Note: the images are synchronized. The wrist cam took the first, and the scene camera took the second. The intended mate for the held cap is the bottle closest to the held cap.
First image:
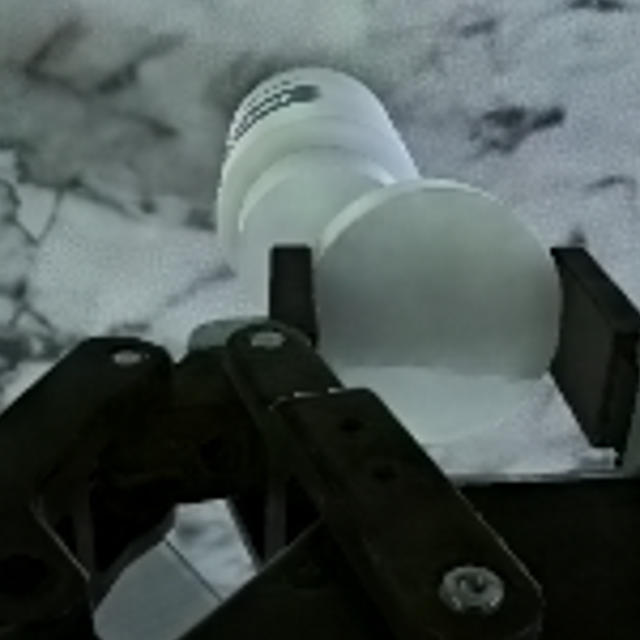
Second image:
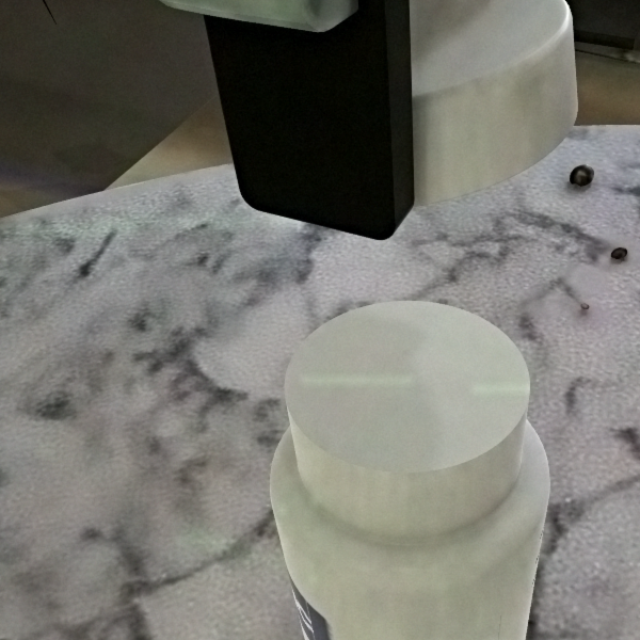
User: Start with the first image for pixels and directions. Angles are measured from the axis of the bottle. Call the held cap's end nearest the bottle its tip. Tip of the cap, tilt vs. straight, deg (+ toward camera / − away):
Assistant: -10°
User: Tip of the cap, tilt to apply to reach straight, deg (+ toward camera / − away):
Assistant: 10°
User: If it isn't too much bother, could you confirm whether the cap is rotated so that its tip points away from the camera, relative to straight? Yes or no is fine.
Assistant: Yes
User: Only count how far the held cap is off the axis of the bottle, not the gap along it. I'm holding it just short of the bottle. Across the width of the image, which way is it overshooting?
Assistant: To the right.
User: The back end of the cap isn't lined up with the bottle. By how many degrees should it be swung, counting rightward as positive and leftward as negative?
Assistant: -3°
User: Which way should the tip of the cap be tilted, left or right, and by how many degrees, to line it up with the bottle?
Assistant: Right, 3 degrees
